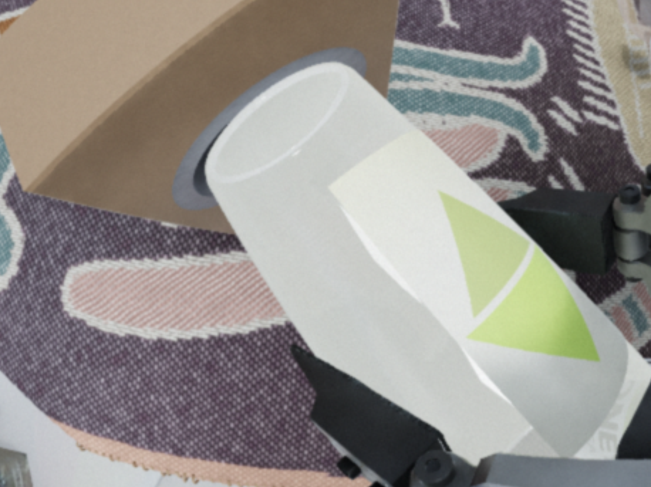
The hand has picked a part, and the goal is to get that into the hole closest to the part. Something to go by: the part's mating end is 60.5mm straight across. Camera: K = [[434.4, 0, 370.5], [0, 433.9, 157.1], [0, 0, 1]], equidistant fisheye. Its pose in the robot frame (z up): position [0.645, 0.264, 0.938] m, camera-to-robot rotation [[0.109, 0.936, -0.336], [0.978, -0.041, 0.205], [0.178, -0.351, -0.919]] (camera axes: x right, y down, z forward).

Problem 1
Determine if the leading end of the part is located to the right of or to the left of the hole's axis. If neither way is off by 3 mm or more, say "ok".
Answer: ok
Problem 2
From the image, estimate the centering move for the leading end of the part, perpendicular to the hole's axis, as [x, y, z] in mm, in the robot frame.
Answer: [0.2, -0.3, -6.8]
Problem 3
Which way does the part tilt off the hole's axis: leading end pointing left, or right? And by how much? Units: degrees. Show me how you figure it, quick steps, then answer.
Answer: Leading end at [274, 125]
50 mm back along its center line: [382, 252]
If it were straight, that would be at [380, 255]
The difference has a component of 3.3 px right
At about 3.5 px/mm, that's 3.3 / 3.5 = 0.9 mm
Its rear end leans asin(0.9 / 50) = 1° that way, so its leading end points left
=> 1° left
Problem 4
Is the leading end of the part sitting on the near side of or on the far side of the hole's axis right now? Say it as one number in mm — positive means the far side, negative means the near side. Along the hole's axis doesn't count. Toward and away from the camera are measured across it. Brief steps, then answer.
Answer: Leading end at [274, 125], hole at [274, 135]
Gap along the axis ≈ -0.4 mm
Pushed straight in, it lands at [275, 126]
Its miss has a component of 7.2 px to the near side
Scale that way ≈ 1.1 px/mm
Offset = 7.2 / 1.1 = 6.5 mm
=> -6.5
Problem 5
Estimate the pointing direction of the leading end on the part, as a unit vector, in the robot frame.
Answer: [-0.82, -0.58, 0.00]
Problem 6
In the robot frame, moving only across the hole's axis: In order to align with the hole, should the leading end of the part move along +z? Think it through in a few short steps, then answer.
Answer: Move right ≈ -1.9 mm, along [-0.54, 0.81, 0.23]
Move to the far side ≈ 6.5 mm, along [-0.13, 0.19, -0.97]
z: -1.9 × 0.23 + 6.5 × -0.97 = -6.7 mm
=> No
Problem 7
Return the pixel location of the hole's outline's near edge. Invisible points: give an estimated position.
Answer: [249, 104]
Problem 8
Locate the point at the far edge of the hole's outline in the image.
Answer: [291, 156]
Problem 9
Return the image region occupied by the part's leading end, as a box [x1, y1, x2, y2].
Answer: [202, 59, 341, 181]
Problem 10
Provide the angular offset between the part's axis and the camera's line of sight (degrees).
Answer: 69
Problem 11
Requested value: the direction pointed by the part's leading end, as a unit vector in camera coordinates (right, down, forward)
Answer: [-0.65, -0.74, 0.16]
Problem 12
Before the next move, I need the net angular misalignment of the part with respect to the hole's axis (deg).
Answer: 1
